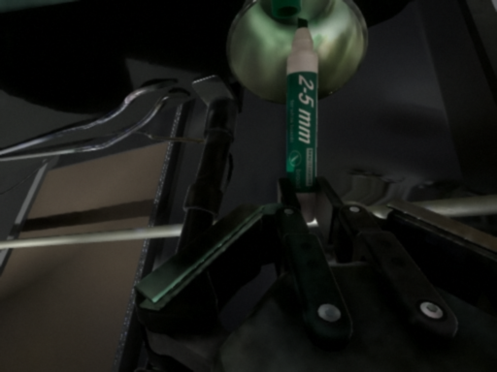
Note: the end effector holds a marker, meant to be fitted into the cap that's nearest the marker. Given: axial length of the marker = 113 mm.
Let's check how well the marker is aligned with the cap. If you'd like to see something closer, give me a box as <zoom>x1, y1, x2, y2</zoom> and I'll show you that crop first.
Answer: <zoom>270, 0, 370, 100</zoom>
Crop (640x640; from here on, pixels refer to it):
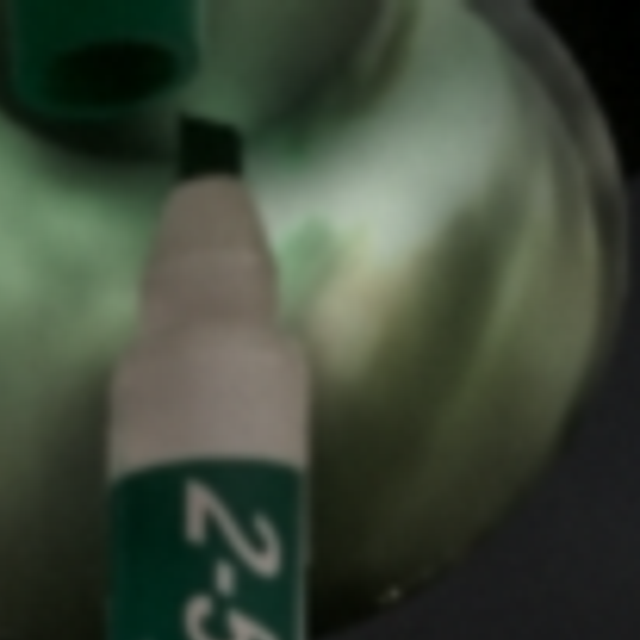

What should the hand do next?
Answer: Swing the marker's rear end 3° right, pivoting on its leading end. Move the marker 8.0 mm left and 3.0 mm away from the camera. Then slide it straight in.

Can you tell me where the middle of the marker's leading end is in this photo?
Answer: [203, 114]

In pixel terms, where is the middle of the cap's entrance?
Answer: [107, 76]

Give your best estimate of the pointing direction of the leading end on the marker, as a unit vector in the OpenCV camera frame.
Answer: [-0.01, -0.99, -0.10]

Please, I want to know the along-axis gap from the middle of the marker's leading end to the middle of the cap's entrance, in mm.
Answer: 5.5 mm

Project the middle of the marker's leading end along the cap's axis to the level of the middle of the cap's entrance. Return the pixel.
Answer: [200, 45]

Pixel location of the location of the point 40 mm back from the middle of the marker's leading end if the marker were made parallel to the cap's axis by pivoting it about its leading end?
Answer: [222, 595]
